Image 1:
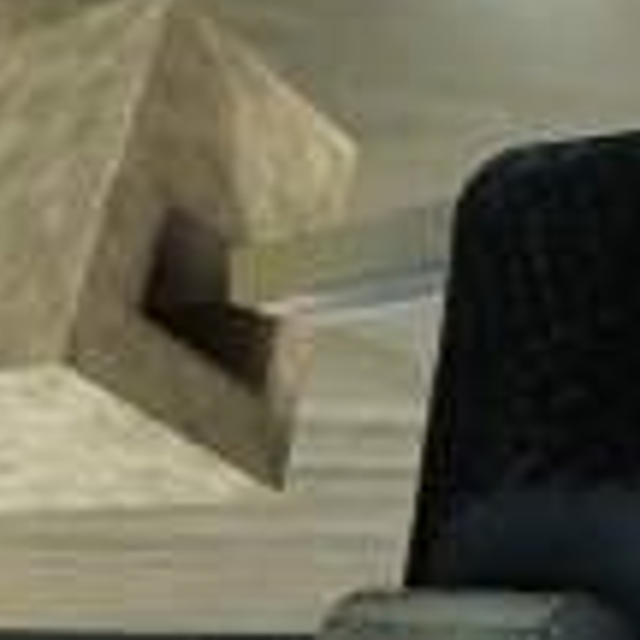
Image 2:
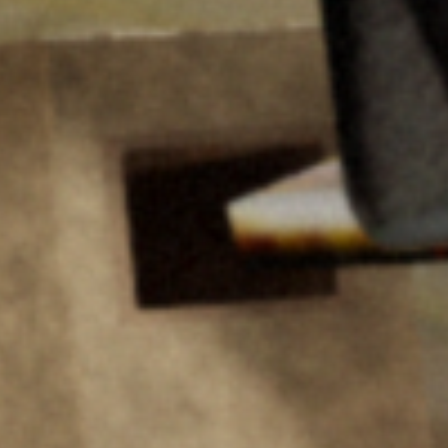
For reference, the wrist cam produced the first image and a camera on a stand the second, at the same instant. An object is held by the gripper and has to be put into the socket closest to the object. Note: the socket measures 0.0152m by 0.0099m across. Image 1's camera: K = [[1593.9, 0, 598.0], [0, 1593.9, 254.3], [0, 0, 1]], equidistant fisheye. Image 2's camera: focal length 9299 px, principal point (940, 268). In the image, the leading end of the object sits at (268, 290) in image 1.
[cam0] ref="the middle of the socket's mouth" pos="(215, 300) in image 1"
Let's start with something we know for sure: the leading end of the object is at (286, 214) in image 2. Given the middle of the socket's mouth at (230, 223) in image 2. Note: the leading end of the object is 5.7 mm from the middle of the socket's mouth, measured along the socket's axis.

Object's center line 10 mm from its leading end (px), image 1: (372, 267)
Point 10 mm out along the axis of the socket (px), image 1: (311, 284)
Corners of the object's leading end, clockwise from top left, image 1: (229, 250), (304, 275), (305, 328), (229, 305)
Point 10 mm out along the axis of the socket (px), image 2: (325, 206)
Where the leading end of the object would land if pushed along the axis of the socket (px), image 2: (232, 223)
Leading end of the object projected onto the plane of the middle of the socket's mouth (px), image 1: (214, 299)
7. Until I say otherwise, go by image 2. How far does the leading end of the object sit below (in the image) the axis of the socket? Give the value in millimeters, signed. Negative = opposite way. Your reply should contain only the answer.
+0.1
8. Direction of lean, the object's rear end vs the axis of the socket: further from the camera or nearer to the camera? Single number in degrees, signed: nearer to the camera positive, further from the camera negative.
+2
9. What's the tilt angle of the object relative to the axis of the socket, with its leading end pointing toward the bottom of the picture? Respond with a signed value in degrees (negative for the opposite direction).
-4
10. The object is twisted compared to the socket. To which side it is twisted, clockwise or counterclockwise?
Counterclockwise
